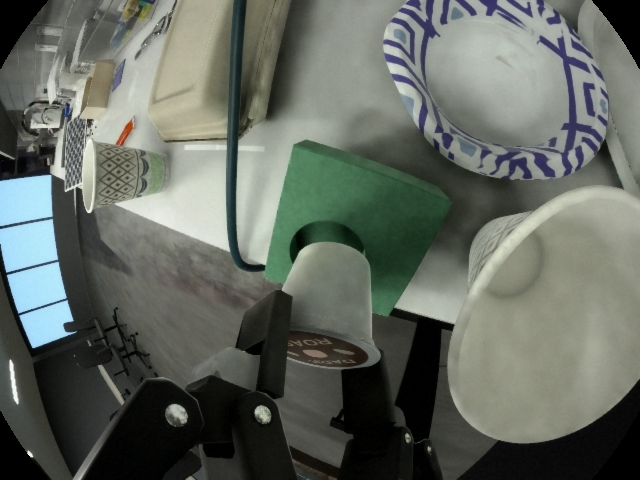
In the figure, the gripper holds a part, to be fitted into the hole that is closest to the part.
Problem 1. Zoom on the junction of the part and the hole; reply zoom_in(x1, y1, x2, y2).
zoom_in(260, 180, 470, 390)
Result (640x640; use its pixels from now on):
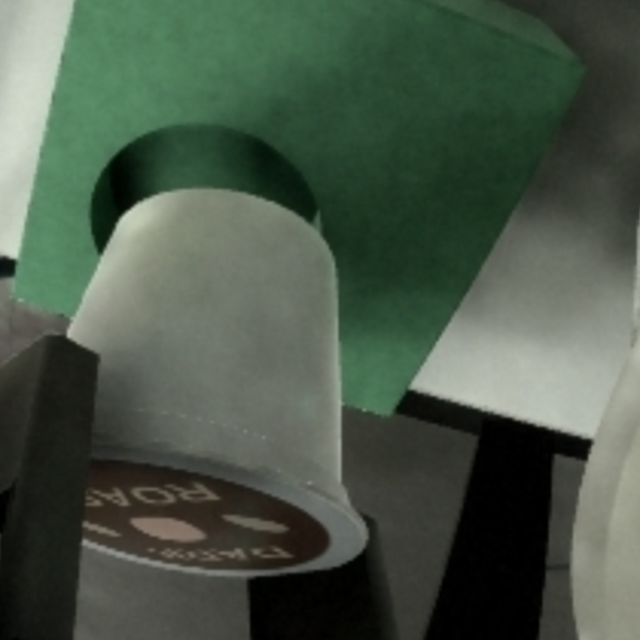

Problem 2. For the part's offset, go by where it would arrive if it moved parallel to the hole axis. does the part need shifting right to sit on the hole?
no

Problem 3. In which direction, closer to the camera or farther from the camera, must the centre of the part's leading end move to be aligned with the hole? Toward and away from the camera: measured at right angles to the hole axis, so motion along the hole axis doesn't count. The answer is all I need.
farther

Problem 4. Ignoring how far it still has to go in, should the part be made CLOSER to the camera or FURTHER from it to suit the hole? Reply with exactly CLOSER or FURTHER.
FURTHER

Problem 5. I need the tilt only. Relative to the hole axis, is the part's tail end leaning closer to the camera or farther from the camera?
farther

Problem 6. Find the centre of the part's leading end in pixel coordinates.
(222, 265)

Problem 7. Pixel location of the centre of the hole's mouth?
(203, 230)

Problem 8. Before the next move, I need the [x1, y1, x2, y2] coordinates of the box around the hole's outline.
[90, 123, 320, 322]

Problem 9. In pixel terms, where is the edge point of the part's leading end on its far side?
(207, 324)

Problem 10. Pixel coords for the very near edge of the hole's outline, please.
(225, 125)

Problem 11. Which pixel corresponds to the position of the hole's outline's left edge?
(90, 205)

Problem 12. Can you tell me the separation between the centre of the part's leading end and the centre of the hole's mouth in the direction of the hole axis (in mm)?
16

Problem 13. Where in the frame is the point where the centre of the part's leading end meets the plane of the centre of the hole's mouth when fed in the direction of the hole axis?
(231, 217)

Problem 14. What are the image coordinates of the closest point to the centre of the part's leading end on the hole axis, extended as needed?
(191, 278)
